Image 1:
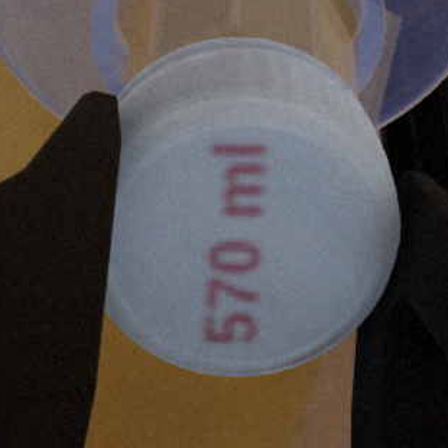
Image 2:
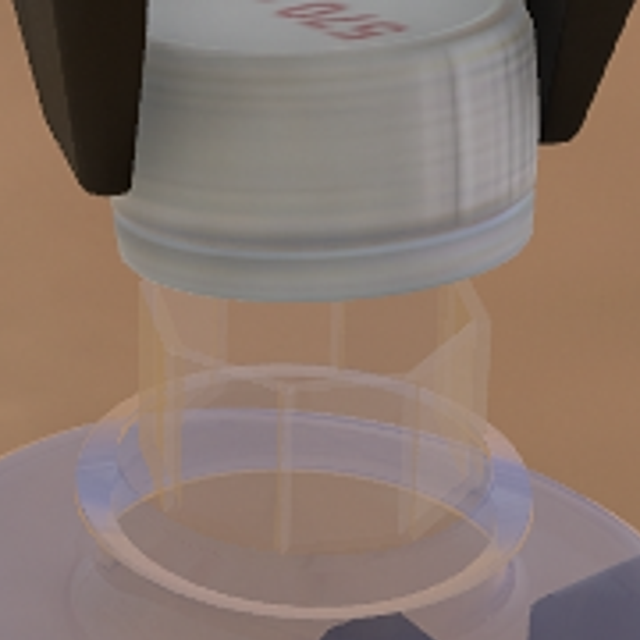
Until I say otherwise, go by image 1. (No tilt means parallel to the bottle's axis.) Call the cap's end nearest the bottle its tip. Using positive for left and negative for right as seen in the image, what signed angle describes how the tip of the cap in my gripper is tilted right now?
2.8°
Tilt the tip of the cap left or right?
Right
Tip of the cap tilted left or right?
Left
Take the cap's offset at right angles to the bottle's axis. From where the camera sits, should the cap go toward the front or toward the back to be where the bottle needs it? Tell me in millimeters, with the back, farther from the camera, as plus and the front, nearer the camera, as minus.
-2 mm
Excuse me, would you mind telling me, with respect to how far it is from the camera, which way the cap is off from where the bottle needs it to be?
Too far from the camera
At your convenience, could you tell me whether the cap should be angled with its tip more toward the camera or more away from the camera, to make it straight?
Toward
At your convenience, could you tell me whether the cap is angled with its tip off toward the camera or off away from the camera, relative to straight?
Away
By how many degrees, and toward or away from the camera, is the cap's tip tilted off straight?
14.0 degrees, away from the camera.
